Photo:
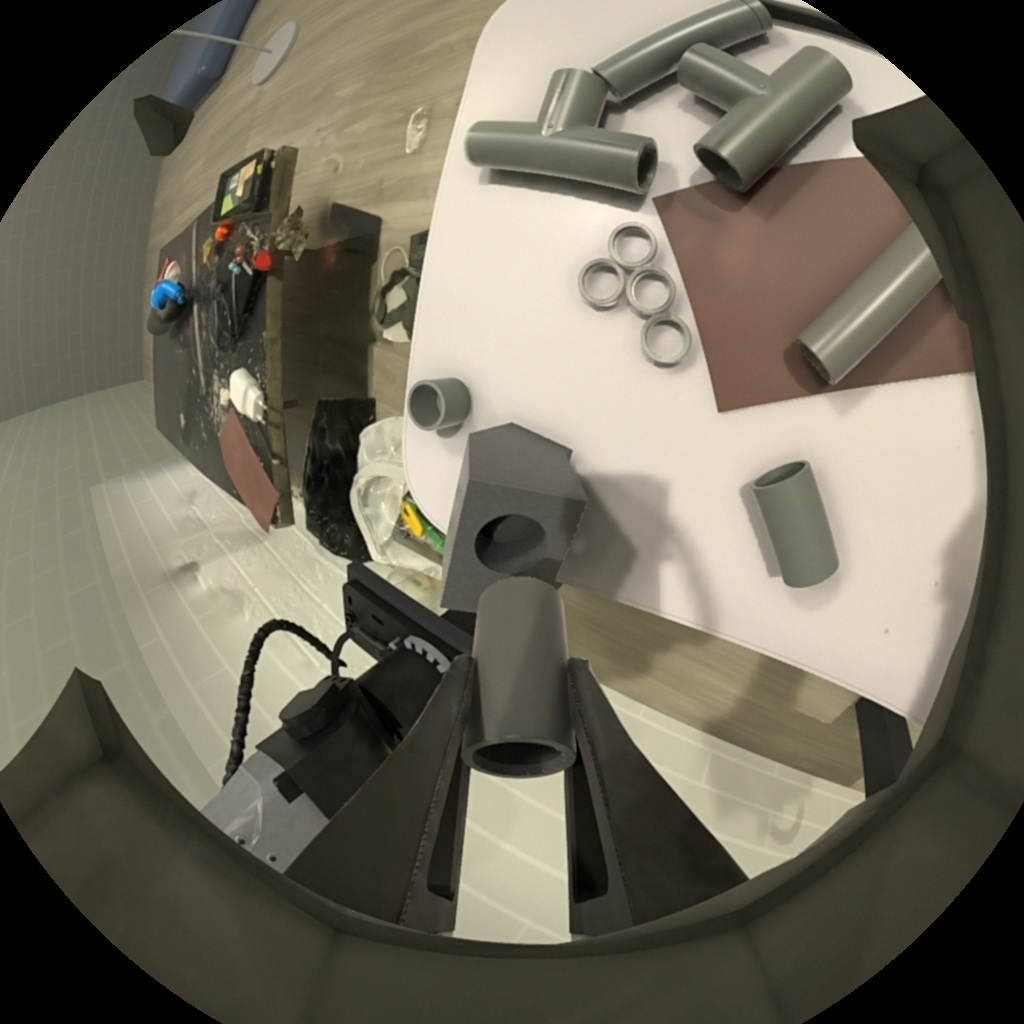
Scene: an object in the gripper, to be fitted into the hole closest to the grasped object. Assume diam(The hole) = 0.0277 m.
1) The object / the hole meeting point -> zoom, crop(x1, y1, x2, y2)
crop(380, 480, 810, 910)
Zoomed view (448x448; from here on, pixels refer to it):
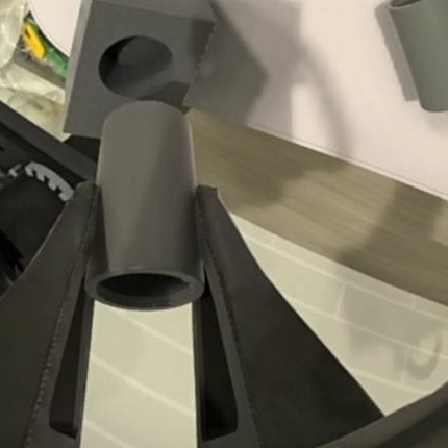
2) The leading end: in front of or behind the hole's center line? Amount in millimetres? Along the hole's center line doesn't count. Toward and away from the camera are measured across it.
1.8 mm in front
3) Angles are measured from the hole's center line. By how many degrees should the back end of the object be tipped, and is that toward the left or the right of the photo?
6.7°, toward the right.
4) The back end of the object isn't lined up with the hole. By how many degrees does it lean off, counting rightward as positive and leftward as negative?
-6.7°
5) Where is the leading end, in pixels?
x=146, y=132
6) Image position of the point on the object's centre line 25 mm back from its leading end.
x=145, y=201
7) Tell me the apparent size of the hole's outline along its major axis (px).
77
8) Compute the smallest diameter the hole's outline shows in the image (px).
61
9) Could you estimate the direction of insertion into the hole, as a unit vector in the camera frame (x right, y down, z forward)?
[-0.09, -0.53, 0.84]
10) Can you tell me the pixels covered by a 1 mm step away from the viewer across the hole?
2.2
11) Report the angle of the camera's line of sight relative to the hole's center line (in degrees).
37.3
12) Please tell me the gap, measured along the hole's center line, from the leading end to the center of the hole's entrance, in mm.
34.0
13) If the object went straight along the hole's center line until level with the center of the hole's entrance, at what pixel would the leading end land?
x=136, y=64
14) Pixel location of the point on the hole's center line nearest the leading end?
x=147, y=136
